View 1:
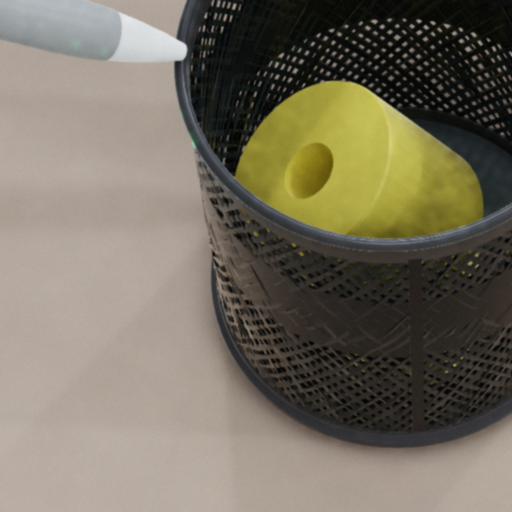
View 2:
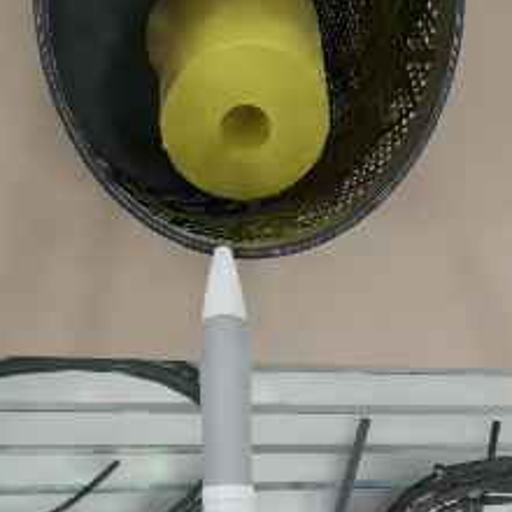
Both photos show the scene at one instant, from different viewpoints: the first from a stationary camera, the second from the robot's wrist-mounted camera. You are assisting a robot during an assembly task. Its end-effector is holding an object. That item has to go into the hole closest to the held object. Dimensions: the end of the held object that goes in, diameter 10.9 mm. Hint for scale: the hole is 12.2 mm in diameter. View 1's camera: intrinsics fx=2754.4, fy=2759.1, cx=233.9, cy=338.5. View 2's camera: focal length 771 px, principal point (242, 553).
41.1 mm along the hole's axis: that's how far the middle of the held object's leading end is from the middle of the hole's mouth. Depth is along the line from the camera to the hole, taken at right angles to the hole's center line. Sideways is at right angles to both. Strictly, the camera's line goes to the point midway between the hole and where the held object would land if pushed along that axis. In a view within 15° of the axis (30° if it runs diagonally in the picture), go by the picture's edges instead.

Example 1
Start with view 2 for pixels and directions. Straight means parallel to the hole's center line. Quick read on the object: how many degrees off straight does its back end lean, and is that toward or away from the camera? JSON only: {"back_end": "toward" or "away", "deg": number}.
{"back_end": "away", "deg": 23}

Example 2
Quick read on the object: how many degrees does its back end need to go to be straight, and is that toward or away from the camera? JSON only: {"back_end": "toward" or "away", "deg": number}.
{"back_end": "toward", "deg": 23}

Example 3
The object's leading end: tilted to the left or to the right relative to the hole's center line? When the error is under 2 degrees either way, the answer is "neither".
neither

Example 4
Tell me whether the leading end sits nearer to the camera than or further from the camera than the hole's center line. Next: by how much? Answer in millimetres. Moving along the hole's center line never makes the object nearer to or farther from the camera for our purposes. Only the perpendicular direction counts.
nearer, 2.8 mm

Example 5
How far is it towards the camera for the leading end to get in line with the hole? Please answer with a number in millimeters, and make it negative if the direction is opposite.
-2.8

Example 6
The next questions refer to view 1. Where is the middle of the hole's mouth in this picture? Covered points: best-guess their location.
(308, 170)

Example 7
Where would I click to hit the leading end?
(183, 52)

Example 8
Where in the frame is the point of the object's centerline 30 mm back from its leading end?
(41, 20)

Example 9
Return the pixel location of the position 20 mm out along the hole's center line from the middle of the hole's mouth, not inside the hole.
(247, 129)

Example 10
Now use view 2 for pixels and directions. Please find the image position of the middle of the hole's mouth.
(245, 129)

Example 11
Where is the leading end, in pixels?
(222, 249)

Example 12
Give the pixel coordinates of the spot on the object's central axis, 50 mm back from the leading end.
(228, 485)

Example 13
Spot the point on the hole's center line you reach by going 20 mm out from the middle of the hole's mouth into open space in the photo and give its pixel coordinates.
(248, 188)

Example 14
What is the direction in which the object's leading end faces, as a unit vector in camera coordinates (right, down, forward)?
[-0.02, -1.00, 0.04]

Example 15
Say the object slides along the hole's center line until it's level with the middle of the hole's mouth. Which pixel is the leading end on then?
(218, 119)

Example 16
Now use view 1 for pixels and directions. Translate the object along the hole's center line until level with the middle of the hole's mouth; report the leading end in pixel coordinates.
(312, 140)
